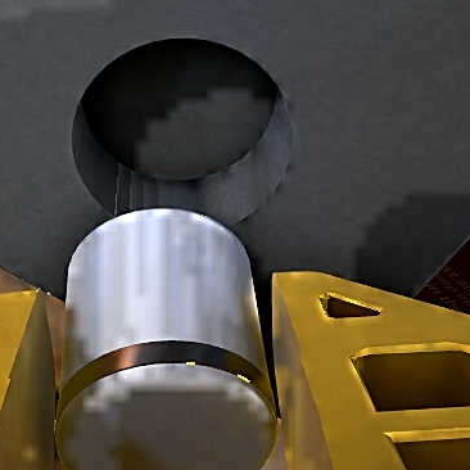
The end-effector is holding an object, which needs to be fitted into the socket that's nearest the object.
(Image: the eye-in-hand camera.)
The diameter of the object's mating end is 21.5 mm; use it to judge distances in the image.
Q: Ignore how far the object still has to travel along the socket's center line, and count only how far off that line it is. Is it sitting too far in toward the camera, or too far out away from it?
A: Too far out away from it
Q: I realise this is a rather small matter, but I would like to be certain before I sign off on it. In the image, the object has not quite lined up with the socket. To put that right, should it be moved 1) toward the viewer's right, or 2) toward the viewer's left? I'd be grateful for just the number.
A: 1
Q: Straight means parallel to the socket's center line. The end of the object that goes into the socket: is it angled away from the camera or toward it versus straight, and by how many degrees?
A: Toward the camera, 12°
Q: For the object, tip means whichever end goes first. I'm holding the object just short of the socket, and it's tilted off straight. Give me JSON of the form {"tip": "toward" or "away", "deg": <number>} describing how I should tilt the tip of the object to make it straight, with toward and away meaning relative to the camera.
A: {"tip": "away", "deg": 12}
